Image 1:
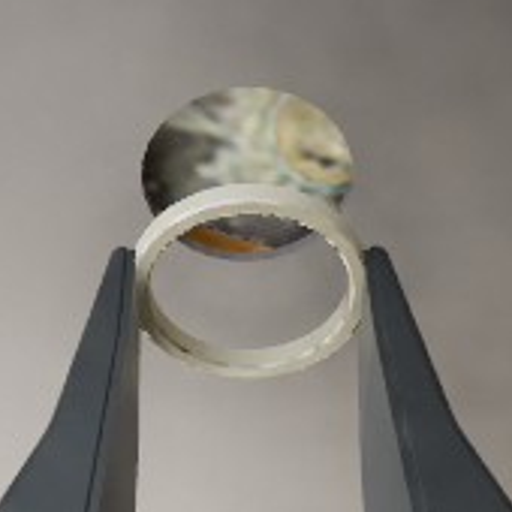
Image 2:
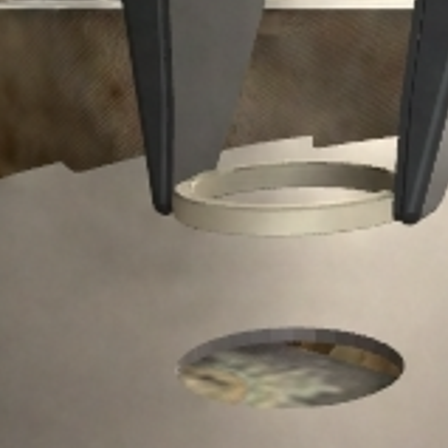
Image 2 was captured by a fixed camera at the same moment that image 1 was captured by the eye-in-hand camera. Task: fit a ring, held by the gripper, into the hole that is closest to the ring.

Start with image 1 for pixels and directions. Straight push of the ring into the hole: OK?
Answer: Yes. It's lined up and straight, so push it straight in.
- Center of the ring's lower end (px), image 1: (249, 276)
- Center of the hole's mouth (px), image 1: (247, 178)
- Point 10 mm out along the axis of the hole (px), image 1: (248, 220)
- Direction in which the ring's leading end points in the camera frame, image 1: [0.00, -0.55, 0.84]
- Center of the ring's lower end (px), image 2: (291, 208)
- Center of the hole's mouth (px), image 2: (287, 364)
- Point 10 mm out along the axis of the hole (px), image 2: (288, 294)
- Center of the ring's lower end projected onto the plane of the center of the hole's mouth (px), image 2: (289, 364)
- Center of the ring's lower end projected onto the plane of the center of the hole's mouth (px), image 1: (246, 179)
